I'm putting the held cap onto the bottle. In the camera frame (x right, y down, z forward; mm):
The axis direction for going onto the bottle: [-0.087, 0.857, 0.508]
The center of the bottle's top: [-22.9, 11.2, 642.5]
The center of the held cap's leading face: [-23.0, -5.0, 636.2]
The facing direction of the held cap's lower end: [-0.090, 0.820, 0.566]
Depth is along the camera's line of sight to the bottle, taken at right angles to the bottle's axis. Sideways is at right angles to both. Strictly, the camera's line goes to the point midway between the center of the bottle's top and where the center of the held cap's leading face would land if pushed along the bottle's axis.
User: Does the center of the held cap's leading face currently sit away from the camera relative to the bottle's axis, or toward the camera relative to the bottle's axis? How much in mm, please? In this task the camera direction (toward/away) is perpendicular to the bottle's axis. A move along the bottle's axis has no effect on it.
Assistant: away, 2.8 mm
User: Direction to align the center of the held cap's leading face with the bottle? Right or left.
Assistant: right
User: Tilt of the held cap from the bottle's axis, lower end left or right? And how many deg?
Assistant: 0°
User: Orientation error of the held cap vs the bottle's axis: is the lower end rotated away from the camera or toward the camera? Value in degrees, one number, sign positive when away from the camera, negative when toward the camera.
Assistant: 4
